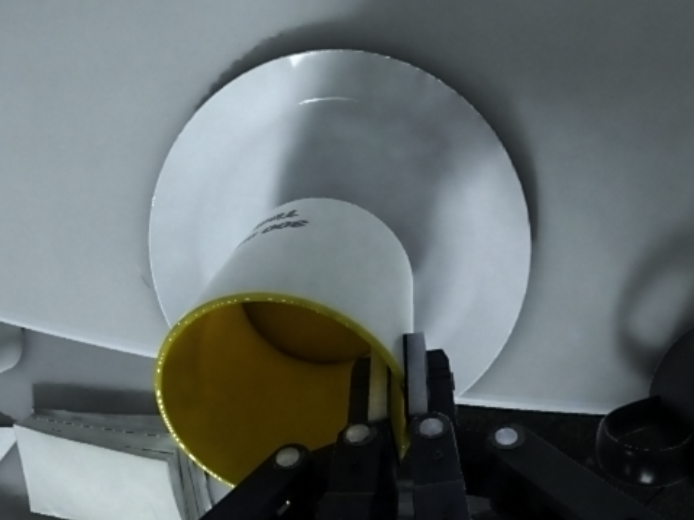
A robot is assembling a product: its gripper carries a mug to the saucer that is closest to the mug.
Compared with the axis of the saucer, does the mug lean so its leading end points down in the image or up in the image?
up
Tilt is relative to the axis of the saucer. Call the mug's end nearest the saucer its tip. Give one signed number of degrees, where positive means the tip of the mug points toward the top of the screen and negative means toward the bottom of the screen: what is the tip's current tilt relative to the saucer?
15
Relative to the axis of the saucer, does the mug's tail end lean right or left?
right
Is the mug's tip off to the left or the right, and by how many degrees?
The left, 3°
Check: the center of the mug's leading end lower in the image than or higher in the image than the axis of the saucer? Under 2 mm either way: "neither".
lower
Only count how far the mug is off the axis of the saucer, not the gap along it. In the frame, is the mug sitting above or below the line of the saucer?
Below
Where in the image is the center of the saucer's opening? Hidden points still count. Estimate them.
[329, 251]
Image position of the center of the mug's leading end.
[323, 282]
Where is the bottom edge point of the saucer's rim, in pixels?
[335, 432]
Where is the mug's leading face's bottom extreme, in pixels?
[329, 357]
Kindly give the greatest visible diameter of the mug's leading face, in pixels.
176 px
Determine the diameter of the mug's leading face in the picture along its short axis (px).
156 px
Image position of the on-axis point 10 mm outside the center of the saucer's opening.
[324, 254]
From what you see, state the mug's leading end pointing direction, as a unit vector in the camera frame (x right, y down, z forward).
[0.00, -0.34, 0.94]
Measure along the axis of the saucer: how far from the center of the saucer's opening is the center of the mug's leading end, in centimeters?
Can't tell exactly from nearly end-on: probably 0.9 to 3.7 cm. A look from the side would settle it.
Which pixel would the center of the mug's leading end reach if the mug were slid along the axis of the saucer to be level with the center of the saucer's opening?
[329, 277]
